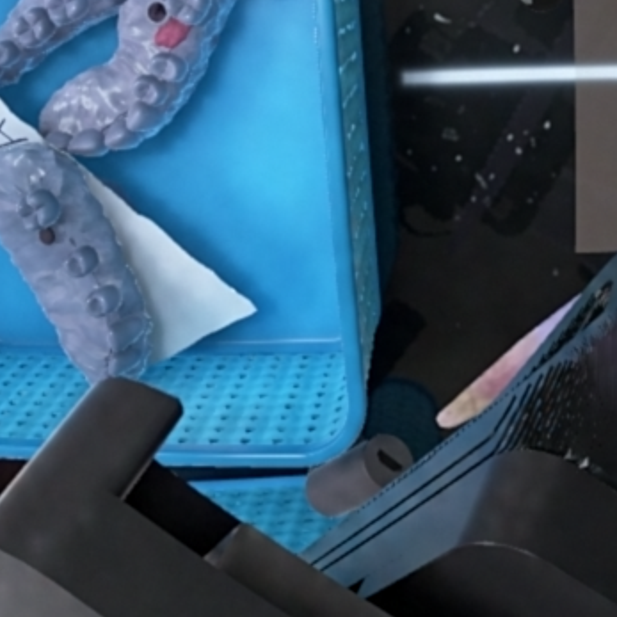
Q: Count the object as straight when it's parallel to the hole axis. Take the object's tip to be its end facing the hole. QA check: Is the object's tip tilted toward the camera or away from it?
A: The tip is tilted 7° away from the camera.
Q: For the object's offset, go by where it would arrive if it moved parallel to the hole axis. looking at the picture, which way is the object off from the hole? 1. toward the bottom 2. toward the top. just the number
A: 2
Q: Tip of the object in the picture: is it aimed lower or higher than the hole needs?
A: lower
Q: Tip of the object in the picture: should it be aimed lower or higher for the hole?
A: higher
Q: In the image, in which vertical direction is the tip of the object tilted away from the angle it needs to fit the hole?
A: Down
